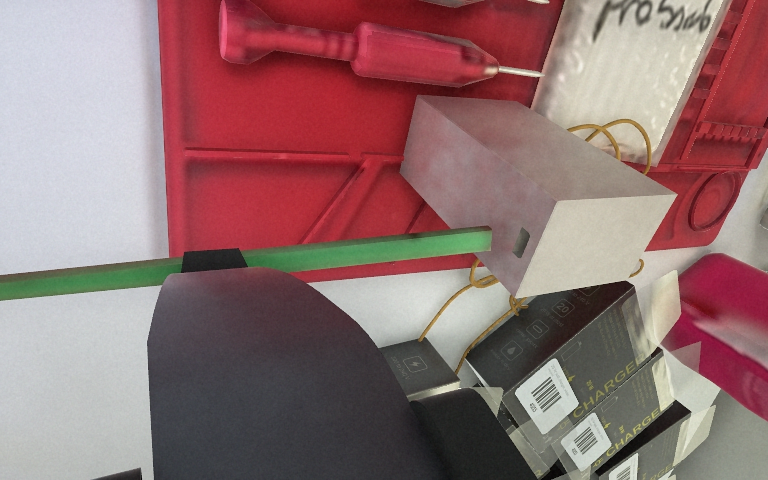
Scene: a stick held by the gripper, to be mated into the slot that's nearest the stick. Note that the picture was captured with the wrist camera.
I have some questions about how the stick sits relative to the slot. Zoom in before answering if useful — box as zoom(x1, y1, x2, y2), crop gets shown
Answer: zoom(390, 170, 560, 340)
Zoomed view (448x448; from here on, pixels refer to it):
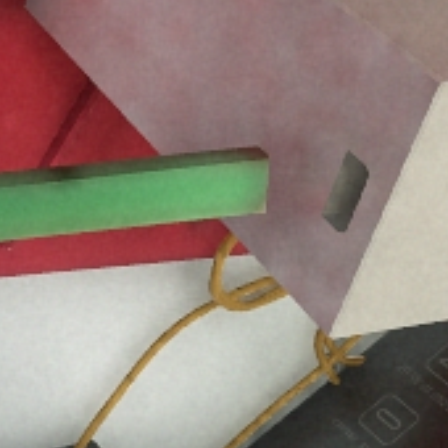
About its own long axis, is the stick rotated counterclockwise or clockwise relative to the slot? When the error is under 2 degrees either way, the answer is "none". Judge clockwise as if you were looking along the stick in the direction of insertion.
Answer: Counterclockwise
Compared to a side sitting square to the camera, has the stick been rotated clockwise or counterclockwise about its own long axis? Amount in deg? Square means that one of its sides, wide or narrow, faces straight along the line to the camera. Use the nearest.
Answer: Clockwise, 33 degrees
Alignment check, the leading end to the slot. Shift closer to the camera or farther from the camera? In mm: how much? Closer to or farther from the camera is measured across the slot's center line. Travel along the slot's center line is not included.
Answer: Closer, 5.4 mm
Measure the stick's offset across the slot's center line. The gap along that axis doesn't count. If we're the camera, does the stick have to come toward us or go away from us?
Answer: toward us
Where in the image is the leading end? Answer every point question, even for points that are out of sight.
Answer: (268, 183)
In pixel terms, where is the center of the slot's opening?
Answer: (345, 193)
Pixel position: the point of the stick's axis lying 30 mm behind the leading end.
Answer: (11, 209)
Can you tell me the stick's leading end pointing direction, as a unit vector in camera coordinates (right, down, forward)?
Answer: [0.90, -0.08, 0.43]
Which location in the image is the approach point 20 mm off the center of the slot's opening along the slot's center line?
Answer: (182, 210)
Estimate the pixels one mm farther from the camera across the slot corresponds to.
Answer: 6.8
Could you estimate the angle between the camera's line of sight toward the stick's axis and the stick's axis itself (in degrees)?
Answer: 52 degrees
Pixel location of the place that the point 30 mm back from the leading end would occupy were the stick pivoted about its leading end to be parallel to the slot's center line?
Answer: (11, 207)
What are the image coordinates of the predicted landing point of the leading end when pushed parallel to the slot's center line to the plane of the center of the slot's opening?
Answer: (308, 179)
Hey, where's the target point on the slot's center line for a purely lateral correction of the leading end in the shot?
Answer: (304, 197)
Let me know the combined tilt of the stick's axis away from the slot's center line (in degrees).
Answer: 0 degrees
